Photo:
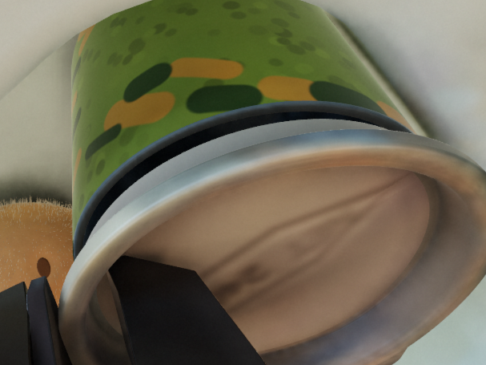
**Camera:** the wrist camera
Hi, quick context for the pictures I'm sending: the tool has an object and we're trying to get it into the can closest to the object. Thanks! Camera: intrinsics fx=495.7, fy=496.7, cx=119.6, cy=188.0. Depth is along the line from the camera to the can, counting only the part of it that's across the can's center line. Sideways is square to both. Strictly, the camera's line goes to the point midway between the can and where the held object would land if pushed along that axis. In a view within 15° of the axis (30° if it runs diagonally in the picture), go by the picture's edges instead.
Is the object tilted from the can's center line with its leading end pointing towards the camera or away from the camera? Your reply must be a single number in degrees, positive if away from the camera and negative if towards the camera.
1
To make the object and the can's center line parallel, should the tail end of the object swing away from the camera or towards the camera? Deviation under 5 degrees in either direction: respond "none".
none
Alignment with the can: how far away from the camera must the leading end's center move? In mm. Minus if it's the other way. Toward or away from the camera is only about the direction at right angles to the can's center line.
4.7
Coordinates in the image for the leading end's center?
(256, 265)
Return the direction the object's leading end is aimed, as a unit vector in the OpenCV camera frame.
[-0.14, -0.69, 0.71]
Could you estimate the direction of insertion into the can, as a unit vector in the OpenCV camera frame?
[-0.07, -0.72, 0.69]
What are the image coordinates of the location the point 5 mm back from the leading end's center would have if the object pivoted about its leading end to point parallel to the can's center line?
(265, 292)
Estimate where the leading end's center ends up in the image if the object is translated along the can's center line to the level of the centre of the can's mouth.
(246, 232)
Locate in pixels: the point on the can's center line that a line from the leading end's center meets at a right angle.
(260, 280)
